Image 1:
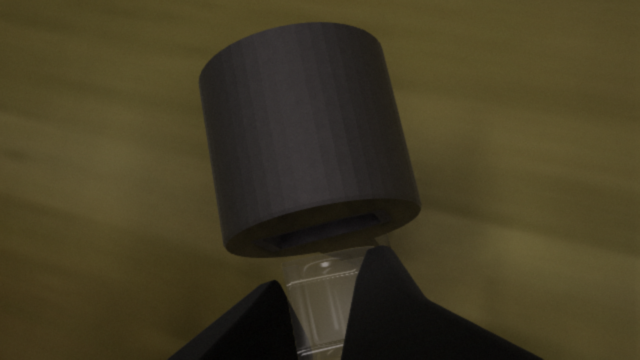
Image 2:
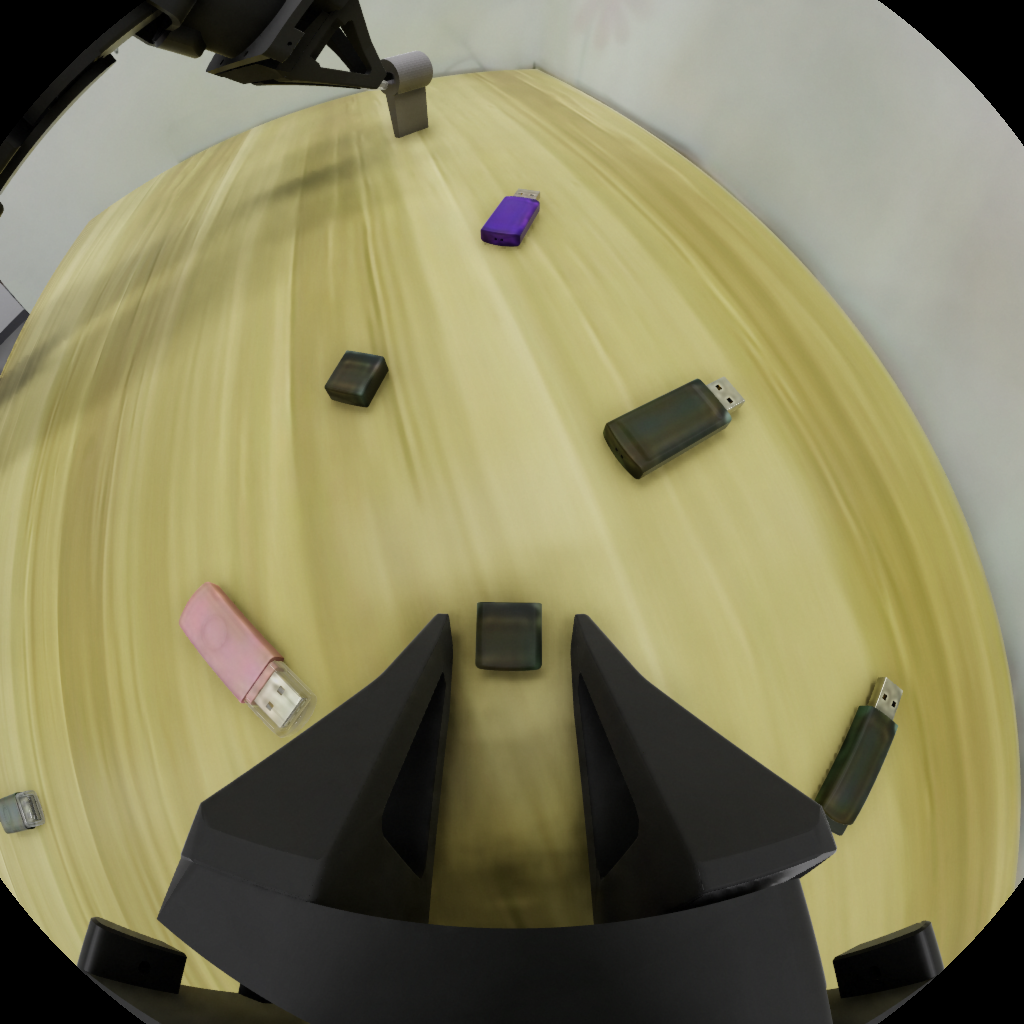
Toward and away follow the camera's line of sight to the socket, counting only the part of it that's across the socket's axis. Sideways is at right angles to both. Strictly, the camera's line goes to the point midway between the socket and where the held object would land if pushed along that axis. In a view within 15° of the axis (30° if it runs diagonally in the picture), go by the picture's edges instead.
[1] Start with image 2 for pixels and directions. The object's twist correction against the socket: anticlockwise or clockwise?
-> The twist correction is anticlockwise.
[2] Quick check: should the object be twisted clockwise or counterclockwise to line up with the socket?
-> counterclockwise
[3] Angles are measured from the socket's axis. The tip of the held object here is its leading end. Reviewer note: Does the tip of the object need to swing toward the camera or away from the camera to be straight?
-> The tip needs to swing 8° toward the camera.
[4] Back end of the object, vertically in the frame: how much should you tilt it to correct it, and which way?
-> 14°, down
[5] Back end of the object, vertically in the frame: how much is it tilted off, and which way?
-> 14°, up
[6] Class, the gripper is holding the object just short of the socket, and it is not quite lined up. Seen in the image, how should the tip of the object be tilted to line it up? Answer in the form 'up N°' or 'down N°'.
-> up 14°
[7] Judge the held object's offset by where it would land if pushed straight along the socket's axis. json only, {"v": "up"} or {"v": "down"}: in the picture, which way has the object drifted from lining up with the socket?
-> {"v": "down"}
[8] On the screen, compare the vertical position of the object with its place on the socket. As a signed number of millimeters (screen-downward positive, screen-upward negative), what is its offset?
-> +3 mm
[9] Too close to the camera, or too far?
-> Too far.
